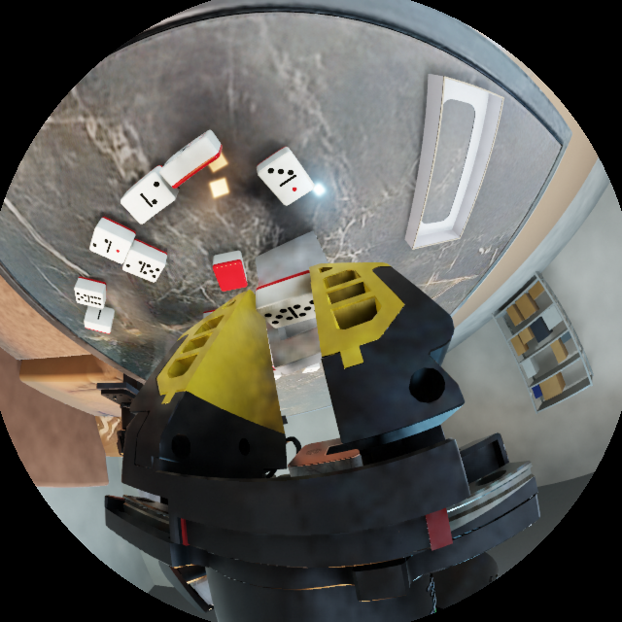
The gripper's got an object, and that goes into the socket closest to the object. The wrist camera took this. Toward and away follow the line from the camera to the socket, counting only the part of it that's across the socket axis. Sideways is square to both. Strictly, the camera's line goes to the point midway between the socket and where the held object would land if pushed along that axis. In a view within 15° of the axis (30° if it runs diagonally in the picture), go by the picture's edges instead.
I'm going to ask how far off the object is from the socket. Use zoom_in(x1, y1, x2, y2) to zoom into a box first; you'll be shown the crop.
zoom_in(270, 240, 400, 370)
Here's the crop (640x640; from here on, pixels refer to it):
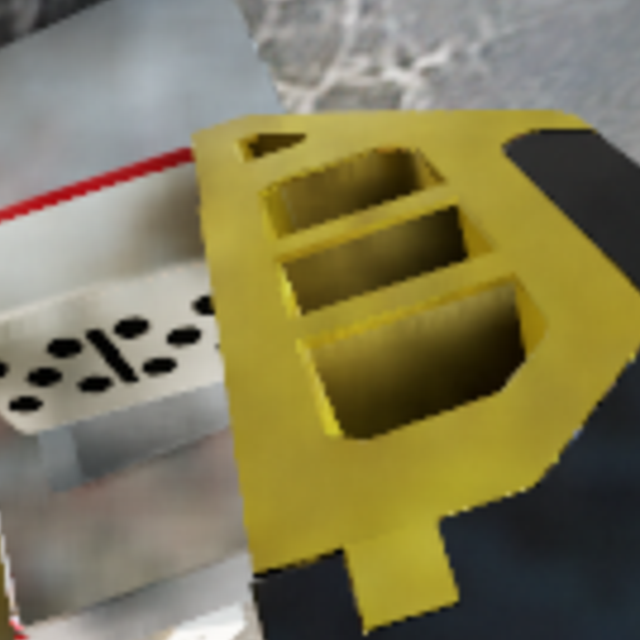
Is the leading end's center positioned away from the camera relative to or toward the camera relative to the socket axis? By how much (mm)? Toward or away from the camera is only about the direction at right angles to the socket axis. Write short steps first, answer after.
Leading end at (143, 350), socket at (163, 379)
Gap along the axis ≈ 13.3 mm
Pushed straight in, it lands at (183, 400)
Its miss has a component of 29.1 px toward the camera
Scale that way ≈ 7.35 px/mm
Offset = 29.1 / 7.35 = 4.0 mm
Final answer: Toward, 4.0 mm
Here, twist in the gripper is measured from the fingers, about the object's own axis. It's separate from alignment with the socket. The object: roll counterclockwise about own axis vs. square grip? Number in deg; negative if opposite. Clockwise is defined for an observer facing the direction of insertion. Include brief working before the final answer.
Across its leading end, its midline runs from (19, 386) to (273, 313)
Square in the fingers, that would run from (20, 391) to (272, 308)
So it's rolled about 2° clockwise
Final answer: -2
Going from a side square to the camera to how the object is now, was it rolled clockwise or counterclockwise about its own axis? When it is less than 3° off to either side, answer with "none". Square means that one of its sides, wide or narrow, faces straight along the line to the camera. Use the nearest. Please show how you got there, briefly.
Across its leading end, its midline runs from (19, 386) to (273, 313)
Square to the camera, that would run from (33, 430) to (253, 271)
So it's rolled about 23° clockwise
Final answer: Clockwise
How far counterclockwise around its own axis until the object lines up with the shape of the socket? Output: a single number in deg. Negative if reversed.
7
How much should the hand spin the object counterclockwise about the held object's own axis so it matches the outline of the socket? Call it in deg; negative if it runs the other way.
7
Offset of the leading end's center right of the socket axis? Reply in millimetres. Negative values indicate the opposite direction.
0.3
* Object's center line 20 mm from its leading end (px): (70, 249)
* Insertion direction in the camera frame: [0.31, 0.43, 0.85]
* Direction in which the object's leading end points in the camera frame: [0.29, 0.46, 0.84]
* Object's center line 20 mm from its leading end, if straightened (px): (65, 255)
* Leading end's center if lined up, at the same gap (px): (121, 328)
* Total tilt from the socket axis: 2°
